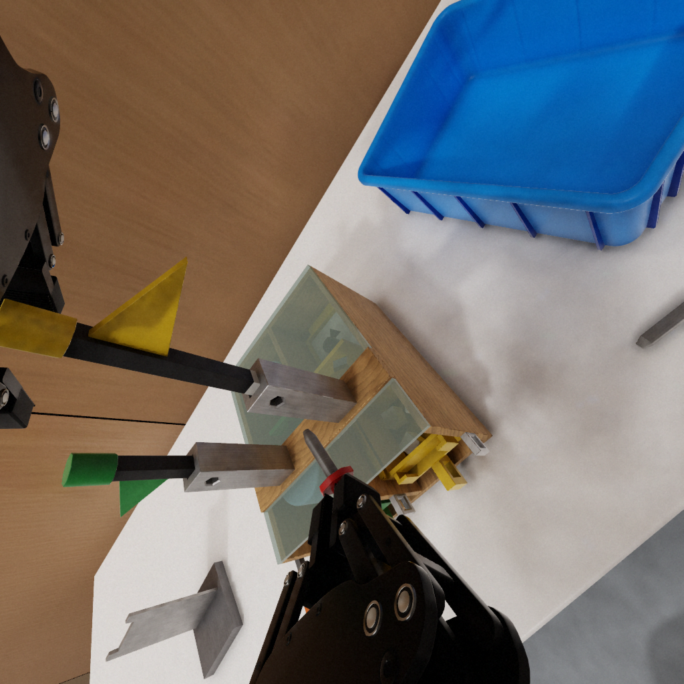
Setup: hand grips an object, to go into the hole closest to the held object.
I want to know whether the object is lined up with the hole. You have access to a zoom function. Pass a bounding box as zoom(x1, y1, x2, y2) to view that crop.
zoom(230, 360, 370, 500)
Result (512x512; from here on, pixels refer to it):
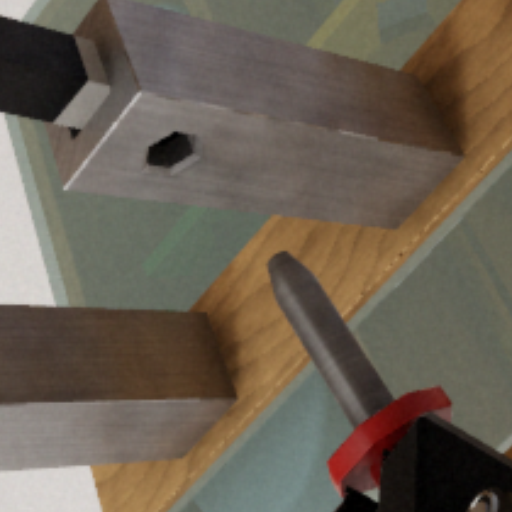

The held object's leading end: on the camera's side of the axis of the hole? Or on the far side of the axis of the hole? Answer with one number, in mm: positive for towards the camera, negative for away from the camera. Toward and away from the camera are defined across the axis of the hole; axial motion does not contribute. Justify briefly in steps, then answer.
Leading end at (276, 258), hole at (172, 153)
Gap along the axis ≈ 20.4 mm
Pushed straight in, it lands at (227, 143)
Its miss has a component of 13.0 px away from the camera
Scale that way ≈ 4.08 px/mm
Offset = 13.0 / 4.08 = 3.2 mm
So: -3.2

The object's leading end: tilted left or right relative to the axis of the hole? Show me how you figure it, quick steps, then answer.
Leading end at (276, 258)
20 mm back along its center line: (354, 382)
If it were straight, that would be at (333, 390)
The difference has a component of 22.6 px right
At about 8.24 px/mm, that's 22.6 / 8.24 = 2.7 mm
Its rear end leans asin(2.7 / 20) = 8° that way, so its leading end points left
So: left
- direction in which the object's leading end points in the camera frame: [-0.55, -0.62, 0.56]
